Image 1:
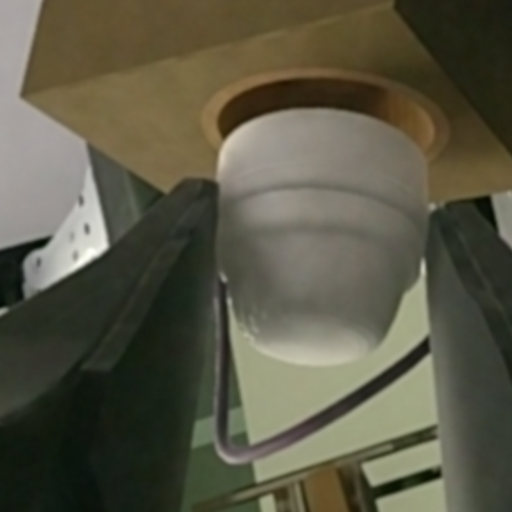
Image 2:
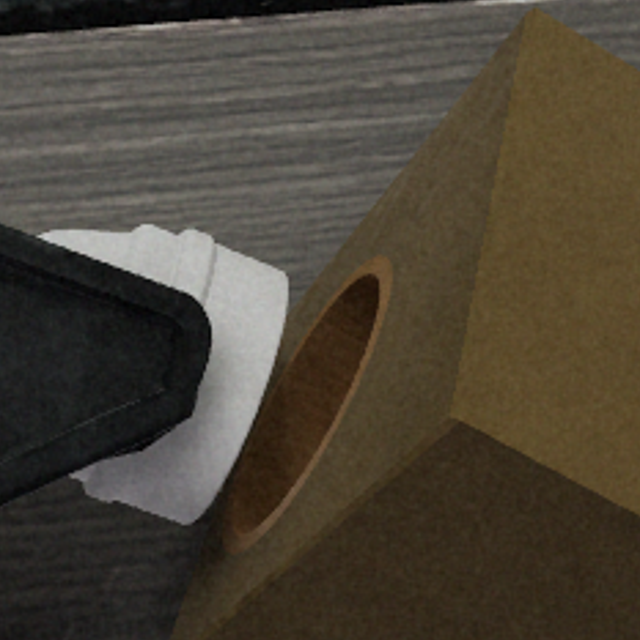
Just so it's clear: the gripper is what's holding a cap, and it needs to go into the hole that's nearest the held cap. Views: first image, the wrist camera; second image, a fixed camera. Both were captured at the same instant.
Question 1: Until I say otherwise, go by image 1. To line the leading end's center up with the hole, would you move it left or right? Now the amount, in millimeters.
0.0 mm

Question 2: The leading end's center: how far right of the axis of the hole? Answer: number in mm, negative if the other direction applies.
0.0
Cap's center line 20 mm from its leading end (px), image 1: (315, 280)
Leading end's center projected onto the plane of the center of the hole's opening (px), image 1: (325, 122)

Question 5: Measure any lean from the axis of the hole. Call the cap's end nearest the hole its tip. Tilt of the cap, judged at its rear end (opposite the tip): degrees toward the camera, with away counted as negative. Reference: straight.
7°
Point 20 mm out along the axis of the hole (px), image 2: (161, 328)

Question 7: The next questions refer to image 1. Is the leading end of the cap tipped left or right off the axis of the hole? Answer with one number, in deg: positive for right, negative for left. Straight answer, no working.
0

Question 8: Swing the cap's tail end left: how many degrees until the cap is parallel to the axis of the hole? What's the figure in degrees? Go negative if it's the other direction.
0
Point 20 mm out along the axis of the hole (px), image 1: (318, 243)
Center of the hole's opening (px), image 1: (324, 132)

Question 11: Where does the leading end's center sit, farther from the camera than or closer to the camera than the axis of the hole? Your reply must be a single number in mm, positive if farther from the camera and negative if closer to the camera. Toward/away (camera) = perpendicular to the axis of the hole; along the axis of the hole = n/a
-3.5

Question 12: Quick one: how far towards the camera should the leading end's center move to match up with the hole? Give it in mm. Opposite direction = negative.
-3.5
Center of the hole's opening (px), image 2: (302, 402)
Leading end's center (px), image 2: (232, 396)
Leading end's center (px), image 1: (322, 167)
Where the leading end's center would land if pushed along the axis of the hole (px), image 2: (290, 426)
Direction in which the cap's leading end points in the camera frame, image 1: [0.07, -0.79, 0.60]
